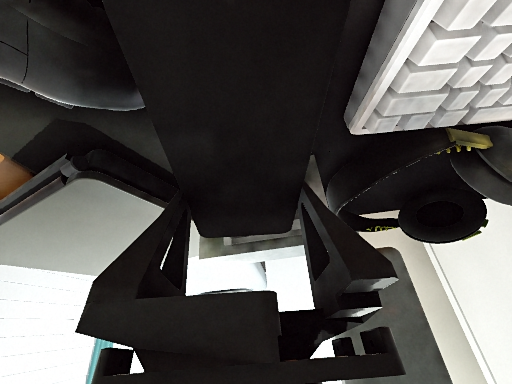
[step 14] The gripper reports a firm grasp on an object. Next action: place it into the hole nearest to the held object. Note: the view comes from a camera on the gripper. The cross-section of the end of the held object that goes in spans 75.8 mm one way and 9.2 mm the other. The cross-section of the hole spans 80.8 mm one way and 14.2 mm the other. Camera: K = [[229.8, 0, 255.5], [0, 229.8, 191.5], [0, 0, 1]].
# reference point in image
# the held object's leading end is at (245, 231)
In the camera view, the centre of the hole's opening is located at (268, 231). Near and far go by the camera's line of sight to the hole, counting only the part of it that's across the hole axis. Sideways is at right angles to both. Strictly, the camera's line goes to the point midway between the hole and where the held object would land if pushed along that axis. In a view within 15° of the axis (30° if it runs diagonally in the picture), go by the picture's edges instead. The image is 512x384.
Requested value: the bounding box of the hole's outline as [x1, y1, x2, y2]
[223, 216, 316, 245]
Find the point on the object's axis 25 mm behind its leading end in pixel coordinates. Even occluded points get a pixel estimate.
(244, 216)
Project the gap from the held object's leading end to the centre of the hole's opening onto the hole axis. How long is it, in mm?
8.1 mm
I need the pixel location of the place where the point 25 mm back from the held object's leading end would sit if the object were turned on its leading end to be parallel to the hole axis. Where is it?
(238, 220)
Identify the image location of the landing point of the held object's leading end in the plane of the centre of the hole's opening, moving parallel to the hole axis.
(247, 234)
